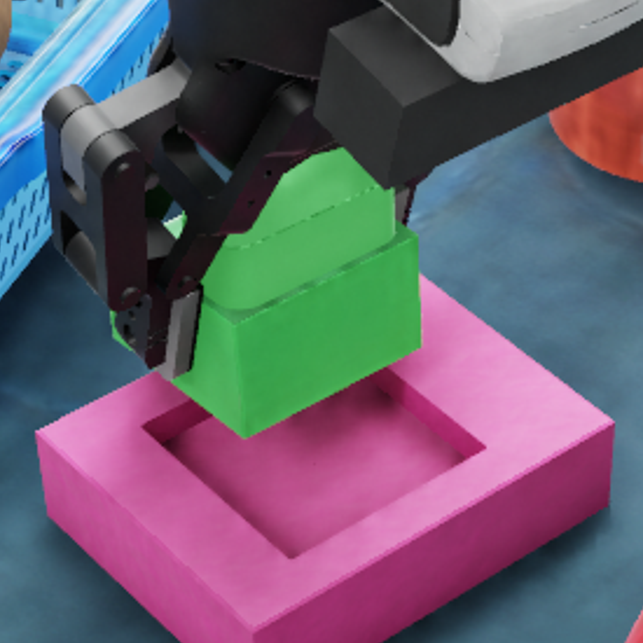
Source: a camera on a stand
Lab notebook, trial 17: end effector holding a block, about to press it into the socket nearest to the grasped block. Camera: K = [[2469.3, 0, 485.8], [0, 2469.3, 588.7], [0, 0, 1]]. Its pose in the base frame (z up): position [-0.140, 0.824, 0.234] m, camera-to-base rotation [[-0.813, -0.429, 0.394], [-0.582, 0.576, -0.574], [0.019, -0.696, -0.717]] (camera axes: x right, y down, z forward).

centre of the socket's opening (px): [313, 436]
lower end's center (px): [267, 341]
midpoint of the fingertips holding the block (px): [259, 300]
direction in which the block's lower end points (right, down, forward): [0.01, 0.74, 0.67]
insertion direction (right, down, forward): [-0.02, 0.70, 0.72]

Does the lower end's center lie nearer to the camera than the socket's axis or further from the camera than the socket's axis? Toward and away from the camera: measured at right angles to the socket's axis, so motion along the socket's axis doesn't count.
further

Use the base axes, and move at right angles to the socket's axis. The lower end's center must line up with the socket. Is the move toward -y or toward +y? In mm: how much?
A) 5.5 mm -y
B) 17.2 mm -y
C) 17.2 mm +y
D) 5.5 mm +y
C

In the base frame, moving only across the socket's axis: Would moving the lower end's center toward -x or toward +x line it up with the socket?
-x

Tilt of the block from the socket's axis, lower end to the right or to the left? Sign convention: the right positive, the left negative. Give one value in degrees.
1

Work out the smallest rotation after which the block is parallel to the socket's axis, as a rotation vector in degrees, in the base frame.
[-2, -4, 0]

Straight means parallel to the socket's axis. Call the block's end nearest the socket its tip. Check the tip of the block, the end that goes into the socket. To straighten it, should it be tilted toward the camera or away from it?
Away from it

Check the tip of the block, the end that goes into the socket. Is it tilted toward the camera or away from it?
Toward the camera

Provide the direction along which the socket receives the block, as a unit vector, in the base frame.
[0.00, 0.00, -1.00]
